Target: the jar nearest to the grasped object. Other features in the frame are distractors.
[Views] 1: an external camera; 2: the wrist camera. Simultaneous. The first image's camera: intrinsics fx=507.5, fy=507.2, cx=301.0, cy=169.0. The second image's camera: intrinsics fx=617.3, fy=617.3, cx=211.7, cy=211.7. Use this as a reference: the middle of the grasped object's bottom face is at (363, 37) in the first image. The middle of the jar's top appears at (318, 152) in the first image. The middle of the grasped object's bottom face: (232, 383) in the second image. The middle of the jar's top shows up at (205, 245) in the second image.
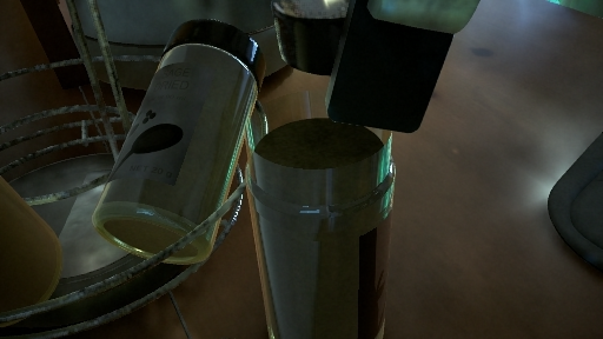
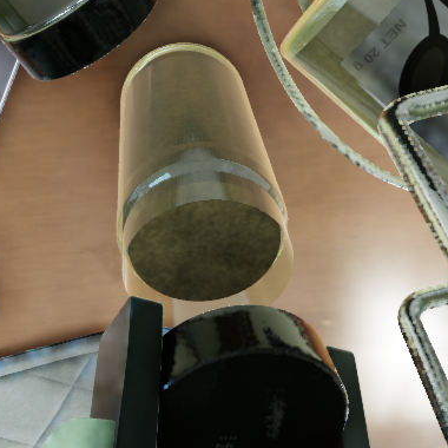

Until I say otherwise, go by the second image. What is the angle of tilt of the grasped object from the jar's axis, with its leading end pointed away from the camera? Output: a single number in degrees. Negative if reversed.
6

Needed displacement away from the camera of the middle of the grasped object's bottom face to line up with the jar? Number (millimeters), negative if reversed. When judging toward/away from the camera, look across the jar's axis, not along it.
-16

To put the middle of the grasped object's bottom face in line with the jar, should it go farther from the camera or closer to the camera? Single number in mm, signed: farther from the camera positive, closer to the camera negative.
-16
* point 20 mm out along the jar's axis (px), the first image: (316, 88)
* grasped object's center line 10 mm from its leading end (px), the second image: (242, 418)
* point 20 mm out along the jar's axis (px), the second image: (214, 303)
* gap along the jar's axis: 29 mm
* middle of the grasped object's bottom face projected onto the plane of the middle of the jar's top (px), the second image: (217, 293)
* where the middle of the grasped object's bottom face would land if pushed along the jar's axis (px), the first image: (361, 130)

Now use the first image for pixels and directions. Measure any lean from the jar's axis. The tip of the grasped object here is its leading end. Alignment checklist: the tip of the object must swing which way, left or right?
left
